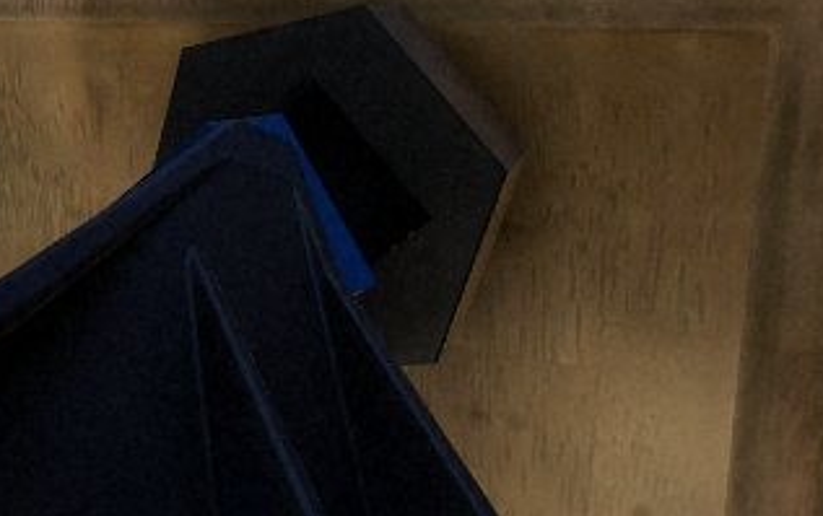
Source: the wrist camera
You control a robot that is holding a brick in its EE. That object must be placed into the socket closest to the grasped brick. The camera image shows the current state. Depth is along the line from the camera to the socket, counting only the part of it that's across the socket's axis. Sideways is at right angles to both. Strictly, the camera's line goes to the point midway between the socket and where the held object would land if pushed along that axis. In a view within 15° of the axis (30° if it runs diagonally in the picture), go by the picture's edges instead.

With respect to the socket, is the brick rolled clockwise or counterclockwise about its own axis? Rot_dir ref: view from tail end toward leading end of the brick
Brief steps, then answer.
Across its leading end, its midline runs from [222, 160] to [308, 322]
Matched to the socket, that would run from [216, 166] to [315, 317]
So it's rolled about 7° clockwise
=> clockwise
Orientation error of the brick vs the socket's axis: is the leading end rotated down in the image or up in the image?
down
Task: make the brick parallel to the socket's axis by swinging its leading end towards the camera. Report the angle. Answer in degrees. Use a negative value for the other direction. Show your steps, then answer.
If it were straight, the brick would be seen about 30° from end-on
It's seen about 39° from end-on
Its tail end leans 39 - 30 = 9° farther from the camera, so its leading end points closer to the camera
=> -9
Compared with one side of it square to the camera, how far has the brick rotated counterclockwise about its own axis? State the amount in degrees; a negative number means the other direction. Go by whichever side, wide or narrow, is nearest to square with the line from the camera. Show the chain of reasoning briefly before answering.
Across its leading end, its midline runs from [222, 160] to [308, 322]
Square to the camera, that would run from [237, 152] to [292, 328]
So it's rolled about 13° counterclockwise
=> +13
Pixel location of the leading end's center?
[264, 239]
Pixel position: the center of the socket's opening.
[304, 201]
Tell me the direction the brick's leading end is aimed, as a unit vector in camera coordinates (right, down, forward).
[0.56, -0.10, 0.82]
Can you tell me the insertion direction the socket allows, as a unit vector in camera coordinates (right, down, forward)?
[0.39, -0.15, 0.91]
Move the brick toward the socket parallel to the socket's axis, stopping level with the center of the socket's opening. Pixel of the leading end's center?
[310, 212]
